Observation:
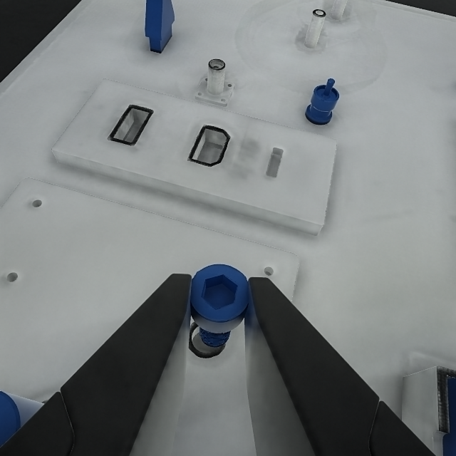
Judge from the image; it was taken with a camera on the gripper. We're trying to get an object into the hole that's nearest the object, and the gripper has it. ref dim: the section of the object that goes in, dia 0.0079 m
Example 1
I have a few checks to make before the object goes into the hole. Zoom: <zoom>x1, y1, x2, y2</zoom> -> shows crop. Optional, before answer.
<zoom>130, 270, 290, 430</zoom>
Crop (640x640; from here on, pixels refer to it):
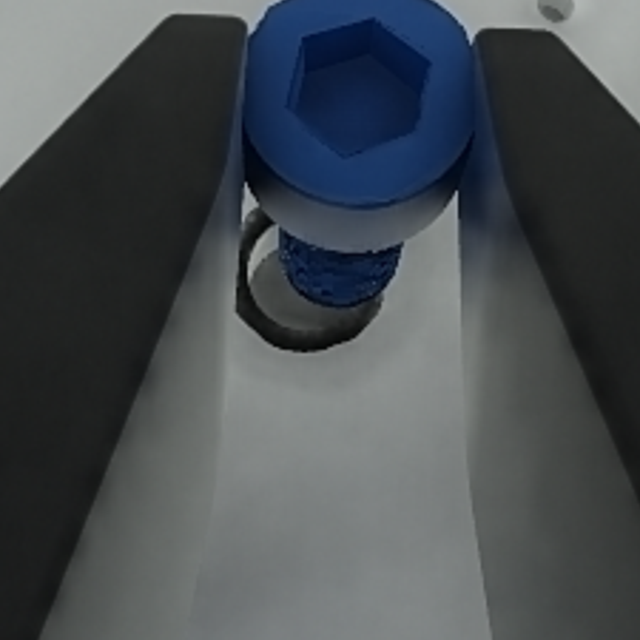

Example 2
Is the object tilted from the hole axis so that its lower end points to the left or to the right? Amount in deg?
1.3° right

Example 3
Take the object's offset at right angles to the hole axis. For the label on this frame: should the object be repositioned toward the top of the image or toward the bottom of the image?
Top

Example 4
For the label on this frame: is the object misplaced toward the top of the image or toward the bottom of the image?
Bottom

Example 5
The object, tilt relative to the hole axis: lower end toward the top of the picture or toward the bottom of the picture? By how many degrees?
1.3° down

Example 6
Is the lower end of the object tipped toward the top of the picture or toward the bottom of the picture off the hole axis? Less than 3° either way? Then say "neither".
neither

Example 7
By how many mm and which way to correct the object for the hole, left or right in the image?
1.6 mm left

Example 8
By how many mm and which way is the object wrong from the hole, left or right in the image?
1.6 mm right
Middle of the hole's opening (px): (305, 270)
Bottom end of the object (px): (339, 248)
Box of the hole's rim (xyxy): [247, 213, 362, 330]
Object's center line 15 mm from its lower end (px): (349, 171)
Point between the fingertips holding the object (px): (338, 102)
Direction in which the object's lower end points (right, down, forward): [-0.07, 0.54, 0.84]

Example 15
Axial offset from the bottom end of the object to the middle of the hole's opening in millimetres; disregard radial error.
Can't tell exactly when looking along the axis: about 19 to 32 mm. A look from the side would help.
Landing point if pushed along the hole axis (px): (323, 324)
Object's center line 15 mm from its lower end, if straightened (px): (354, 177)
